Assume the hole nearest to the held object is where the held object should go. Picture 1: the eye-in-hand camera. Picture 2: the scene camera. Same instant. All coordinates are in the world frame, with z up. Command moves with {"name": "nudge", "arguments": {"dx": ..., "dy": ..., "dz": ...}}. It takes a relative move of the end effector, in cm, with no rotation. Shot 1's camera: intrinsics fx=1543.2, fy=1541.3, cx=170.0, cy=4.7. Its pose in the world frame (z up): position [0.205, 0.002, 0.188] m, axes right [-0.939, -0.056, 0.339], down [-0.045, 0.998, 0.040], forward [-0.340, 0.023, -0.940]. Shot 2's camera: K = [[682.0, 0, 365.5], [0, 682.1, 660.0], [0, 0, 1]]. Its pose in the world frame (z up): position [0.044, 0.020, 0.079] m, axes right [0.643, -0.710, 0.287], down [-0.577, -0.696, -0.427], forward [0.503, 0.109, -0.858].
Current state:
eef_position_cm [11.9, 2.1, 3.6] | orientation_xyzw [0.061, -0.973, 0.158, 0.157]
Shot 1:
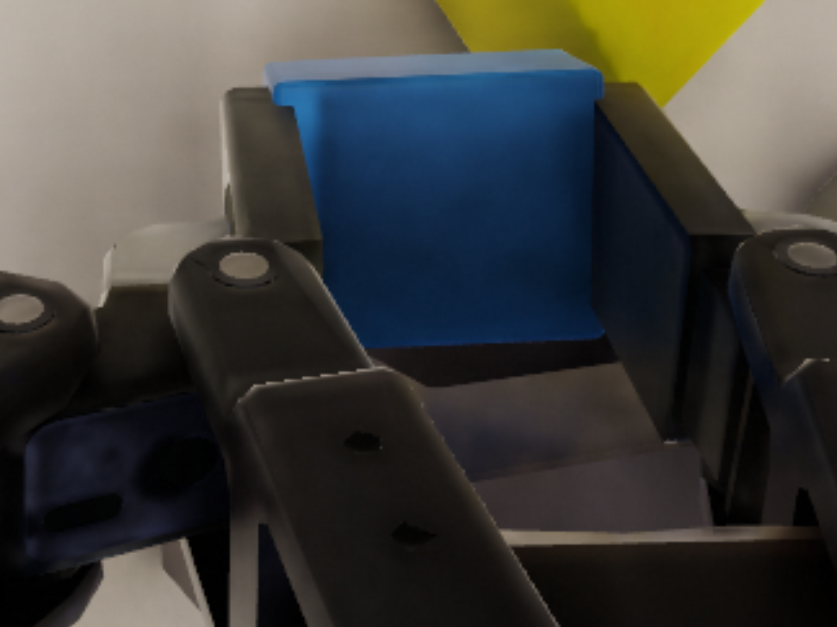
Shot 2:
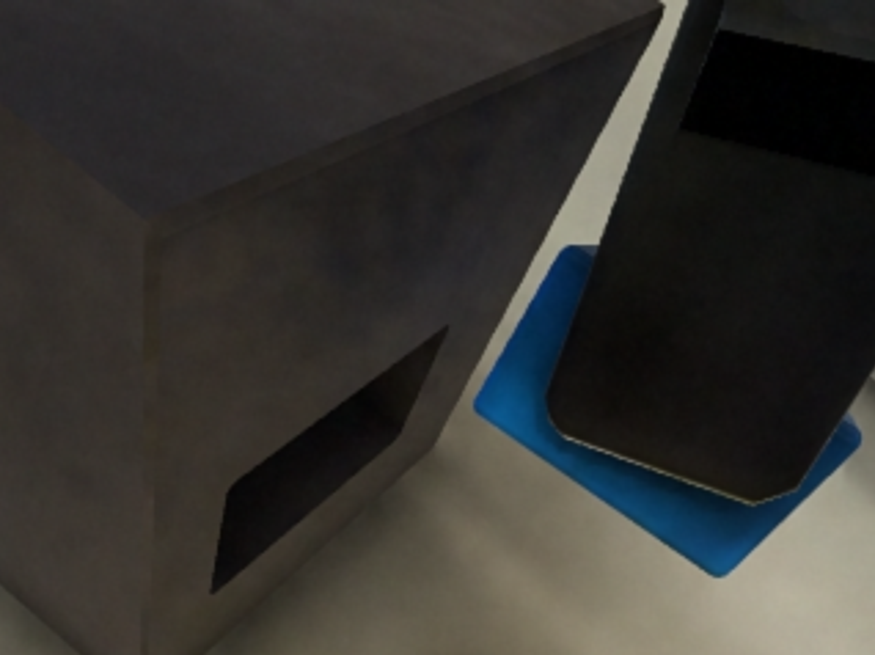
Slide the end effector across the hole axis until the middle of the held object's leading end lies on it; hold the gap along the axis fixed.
{"name": "nudge", "arguments": {"dx": -2.2, "dy": -0.2, "dz": -1.6}}
